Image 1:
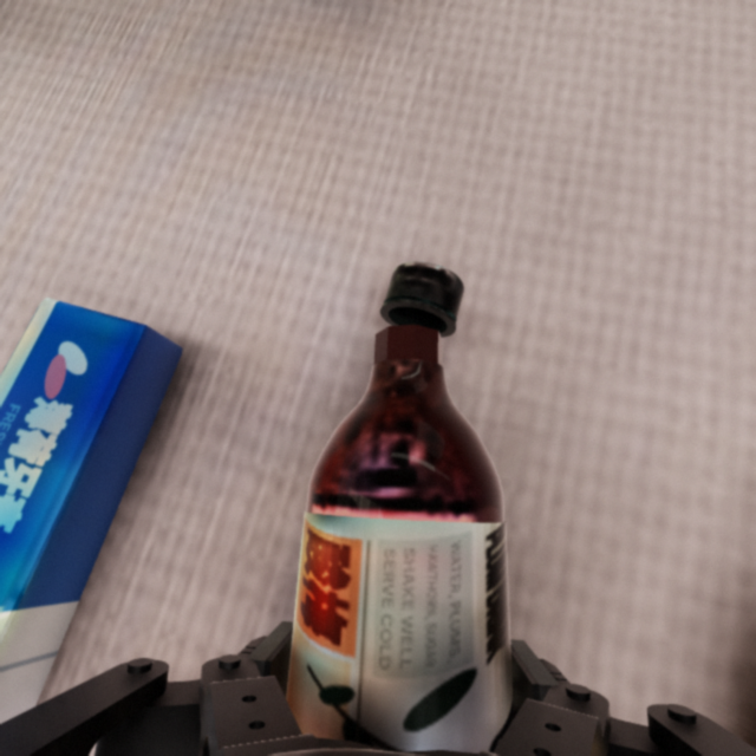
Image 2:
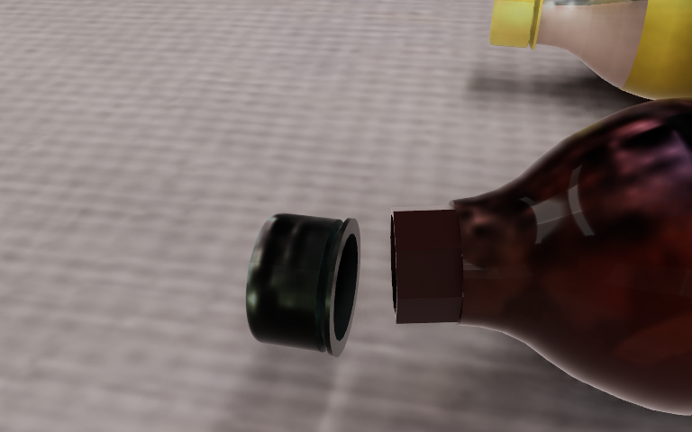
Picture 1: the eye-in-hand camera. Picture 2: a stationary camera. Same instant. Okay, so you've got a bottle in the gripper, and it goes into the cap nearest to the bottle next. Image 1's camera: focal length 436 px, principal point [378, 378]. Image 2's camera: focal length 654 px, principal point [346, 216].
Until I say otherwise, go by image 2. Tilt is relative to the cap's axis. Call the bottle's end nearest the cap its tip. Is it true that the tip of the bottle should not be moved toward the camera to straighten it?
Yes
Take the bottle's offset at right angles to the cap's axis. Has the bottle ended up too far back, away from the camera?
No
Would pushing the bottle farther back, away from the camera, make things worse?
No
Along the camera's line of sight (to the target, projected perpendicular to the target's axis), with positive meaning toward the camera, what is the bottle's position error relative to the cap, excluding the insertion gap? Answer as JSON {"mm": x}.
{"mm": 6.5}
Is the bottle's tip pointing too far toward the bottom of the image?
Yes
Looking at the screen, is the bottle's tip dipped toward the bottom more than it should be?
Yes
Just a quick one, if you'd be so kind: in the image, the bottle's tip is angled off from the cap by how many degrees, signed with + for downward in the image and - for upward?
+9°
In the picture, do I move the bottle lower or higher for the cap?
Move it lower in the picture.
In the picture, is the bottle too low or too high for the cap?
It's too high in the picture.
